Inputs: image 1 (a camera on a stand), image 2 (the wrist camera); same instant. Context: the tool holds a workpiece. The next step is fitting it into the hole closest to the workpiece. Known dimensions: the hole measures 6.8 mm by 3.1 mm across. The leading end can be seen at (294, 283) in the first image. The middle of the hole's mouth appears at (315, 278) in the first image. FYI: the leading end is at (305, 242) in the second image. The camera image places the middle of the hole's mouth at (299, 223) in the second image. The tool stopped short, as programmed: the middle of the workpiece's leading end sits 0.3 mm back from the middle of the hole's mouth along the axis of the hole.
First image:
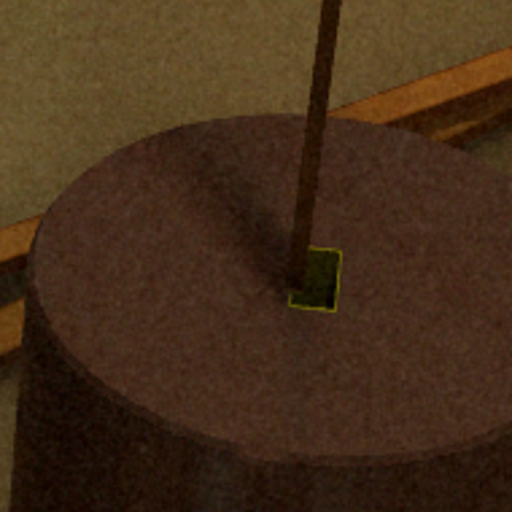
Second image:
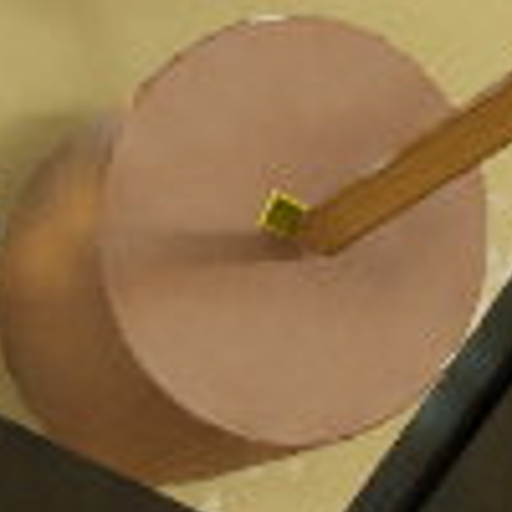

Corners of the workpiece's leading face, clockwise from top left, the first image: (288, 264), (306, 266), (301, 303), (283, 301)
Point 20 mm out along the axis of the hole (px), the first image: (340, 46)
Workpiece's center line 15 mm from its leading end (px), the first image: (318, 106)
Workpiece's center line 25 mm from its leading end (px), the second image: (382, 192)
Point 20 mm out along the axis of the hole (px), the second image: (364, 190)
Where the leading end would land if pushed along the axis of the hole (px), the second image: (304, 242)
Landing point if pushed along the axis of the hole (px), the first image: (294, 286)
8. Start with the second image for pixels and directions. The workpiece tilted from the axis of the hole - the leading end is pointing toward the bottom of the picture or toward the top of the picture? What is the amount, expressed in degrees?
2° down
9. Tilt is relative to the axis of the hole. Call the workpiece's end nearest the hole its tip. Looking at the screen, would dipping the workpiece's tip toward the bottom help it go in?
No
